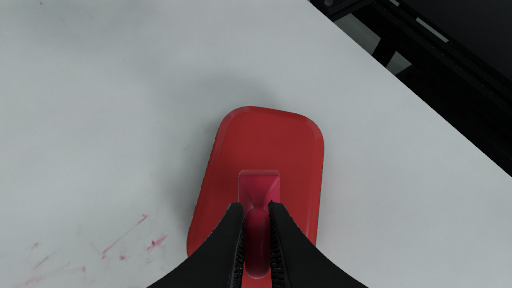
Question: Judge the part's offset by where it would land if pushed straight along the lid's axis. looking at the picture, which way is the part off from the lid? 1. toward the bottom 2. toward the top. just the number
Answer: 1
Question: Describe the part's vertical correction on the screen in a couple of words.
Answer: Move it up
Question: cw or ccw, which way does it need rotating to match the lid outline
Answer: cw
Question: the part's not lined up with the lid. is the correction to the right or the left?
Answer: to the right
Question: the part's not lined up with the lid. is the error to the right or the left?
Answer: to the left
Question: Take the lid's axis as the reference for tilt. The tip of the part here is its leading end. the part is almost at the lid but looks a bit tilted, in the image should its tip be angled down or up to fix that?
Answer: its tip should be angled down.
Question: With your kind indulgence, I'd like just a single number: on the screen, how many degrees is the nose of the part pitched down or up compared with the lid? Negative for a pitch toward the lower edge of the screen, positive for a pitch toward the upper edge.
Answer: +32°
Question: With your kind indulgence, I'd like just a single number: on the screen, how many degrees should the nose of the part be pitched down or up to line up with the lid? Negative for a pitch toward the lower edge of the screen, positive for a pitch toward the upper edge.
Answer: -32°
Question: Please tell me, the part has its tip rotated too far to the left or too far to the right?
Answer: Too far to the right.
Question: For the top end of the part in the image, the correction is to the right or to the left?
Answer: right
